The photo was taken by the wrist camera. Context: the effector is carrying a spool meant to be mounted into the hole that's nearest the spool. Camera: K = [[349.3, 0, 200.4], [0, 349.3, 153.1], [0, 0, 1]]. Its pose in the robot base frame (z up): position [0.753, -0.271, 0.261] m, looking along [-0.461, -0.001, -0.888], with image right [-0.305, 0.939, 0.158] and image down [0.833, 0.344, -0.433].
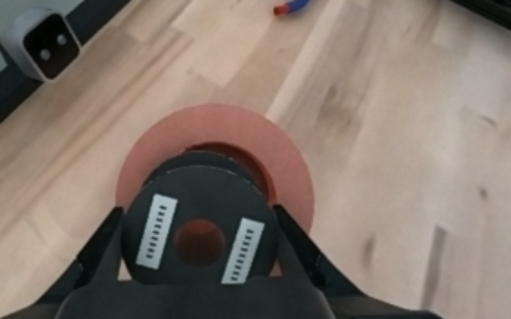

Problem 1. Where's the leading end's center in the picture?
(200, 214)
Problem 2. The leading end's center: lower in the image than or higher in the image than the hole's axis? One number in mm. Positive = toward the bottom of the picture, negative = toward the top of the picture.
4
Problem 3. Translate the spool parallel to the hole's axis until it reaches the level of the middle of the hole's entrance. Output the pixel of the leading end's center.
(200, 211)
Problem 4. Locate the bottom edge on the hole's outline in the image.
(214, 265)
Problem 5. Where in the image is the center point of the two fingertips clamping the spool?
(198, 214)
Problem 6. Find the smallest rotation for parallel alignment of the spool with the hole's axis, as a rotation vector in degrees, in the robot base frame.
[3, -11, -2]
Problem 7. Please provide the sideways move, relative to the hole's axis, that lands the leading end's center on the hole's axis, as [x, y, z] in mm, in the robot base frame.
[-6.4, 6.5, 3.3]
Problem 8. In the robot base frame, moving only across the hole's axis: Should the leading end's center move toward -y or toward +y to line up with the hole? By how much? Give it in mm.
6 mm +y
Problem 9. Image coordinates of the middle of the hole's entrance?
(214, 203)
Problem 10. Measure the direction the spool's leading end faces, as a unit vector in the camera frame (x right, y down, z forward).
[0.01, -0.19, 0.98]
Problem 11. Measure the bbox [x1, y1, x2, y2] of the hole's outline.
[152, 141, 276, 265]
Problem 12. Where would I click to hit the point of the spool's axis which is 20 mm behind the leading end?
(199, 229)
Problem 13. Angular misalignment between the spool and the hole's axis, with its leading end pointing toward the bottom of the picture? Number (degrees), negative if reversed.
-11
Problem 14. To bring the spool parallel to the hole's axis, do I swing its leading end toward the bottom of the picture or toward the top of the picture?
down
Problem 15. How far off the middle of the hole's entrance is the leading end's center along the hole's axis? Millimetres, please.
Unclear when looking along the axis: roughly 2 to 24 mm. A look from the side would settle it.
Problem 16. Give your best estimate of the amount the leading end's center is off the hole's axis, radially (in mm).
10
